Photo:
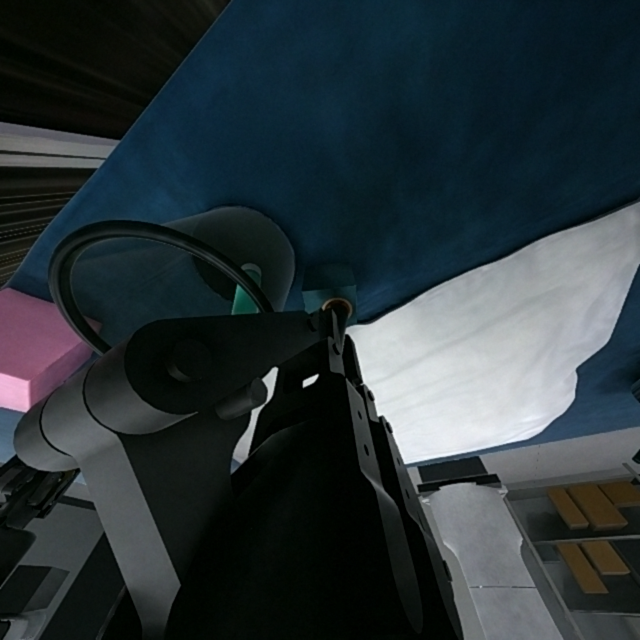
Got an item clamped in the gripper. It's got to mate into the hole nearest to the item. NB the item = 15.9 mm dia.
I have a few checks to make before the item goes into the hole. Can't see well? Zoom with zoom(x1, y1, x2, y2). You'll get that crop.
zoom(300, 250, 400, 350)
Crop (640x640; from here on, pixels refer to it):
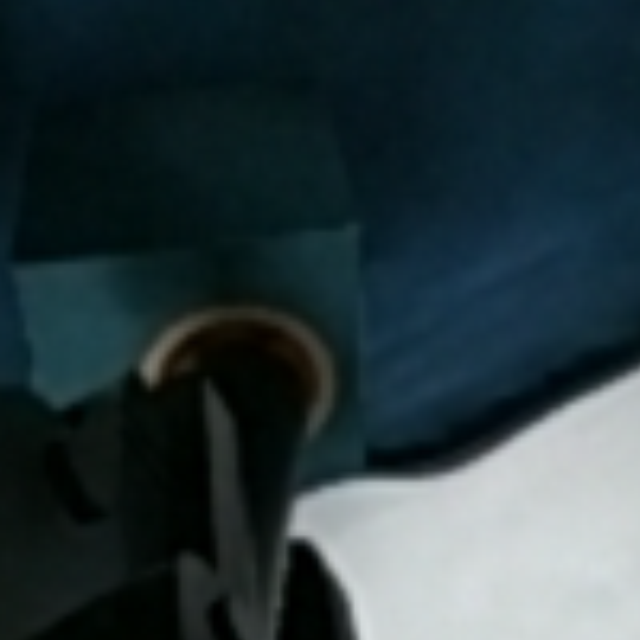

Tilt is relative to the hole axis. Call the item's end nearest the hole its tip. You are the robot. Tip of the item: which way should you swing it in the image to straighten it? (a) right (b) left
b

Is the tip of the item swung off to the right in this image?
Yes.

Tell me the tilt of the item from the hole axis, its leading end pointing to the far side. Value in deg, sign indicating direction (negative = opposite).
1
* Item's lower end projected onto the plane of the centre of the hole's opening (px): (238, 393)
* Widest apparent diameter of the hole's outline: 166 px
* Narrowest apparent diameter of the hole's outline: 136 px
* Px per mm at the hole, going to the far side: 7.5
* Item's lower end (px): (239, 401)
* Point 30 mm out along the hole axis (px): (253, 571)
